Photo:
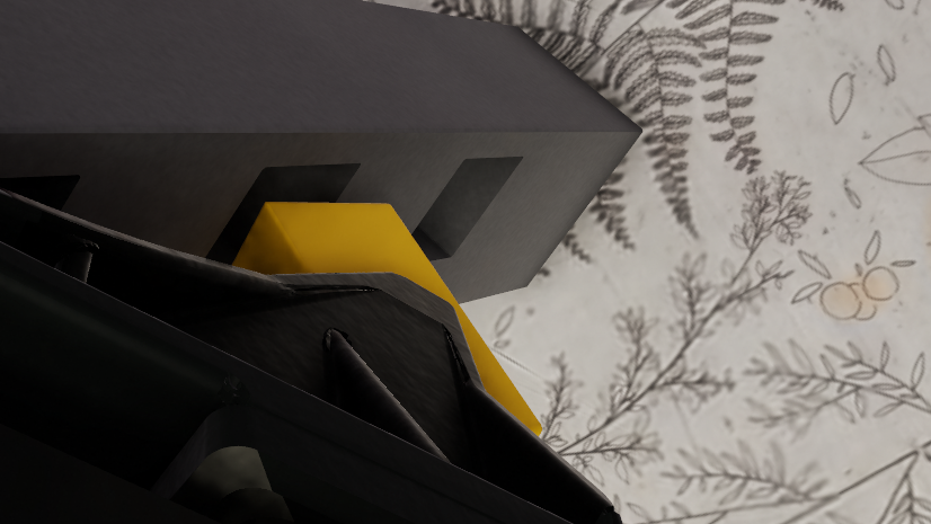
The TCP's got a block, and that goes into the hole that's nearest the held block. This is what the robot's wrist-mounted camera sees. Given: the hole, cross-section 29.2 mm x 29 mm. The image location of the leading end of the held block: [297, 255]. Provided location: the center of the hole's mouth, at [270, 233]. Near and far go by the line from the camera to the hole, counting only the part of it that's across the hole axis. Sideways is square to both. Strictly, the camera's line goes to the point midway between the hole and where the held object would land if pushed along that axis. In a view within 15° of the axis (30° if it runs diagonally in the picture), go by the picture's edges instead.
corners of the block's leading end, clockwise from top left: [263, 198], [389, 200], [328, 305], [203, 312]
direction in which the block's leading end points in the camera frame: [-0.50, -0.66, 0.57]
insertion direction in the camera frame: [-0.71, -0.62, 0.33]
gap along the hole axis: 6.2 mm
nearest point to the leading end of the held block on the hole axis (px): [295, 257]
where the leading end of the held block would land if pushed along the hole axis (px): [273, 231]

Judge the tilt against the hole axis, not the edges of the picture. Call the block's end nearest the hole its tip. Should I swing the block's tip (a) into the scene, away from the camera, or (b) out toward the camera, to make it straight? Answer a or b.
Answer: b

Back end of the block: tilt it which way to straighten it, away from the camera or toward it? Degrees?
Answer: Away from the camera, 14°

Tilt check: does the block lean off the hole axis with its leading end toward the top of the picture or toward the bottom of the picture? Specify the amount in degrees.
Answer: up, 12°

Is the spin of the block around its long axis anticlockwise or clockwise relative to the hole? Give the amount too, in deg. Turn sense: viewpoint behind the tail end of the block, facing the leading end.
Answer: anticlockwise, 11°

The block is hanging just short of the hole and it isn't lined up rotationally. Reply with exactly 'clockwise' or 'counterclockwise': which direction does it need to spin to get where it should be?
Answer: clockwise
